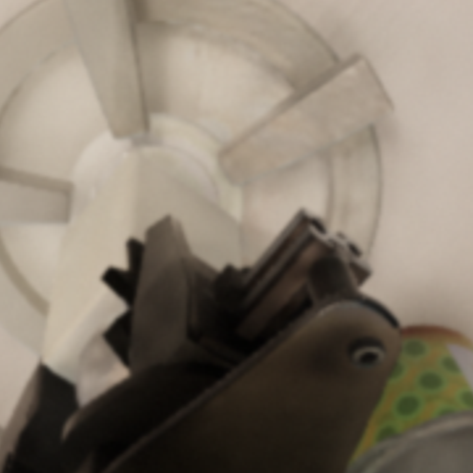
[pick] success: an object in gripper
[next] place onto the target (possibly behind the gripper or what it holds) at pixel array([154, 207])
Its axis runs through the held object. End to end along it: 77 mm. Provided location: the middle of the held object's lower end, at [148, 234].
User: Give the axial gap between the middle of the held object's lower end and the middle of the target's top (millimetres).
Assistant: 15
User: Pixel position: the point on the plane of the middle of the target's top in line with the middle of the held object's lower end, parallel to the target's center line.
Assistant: [151, 215]
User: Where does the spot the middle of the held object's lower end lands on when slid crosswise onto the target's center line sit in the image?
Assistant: [150, 226]
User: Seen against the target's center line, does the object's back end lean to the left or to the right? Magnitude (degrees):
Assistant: 3° right
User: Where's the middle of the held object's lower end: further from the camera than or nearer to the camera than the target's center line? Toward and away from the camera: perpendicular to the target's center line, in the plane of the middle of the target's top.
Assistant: further
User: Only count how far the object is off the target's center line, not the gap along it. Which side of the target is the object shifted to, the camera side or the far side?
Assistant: The far side, 2 mm.
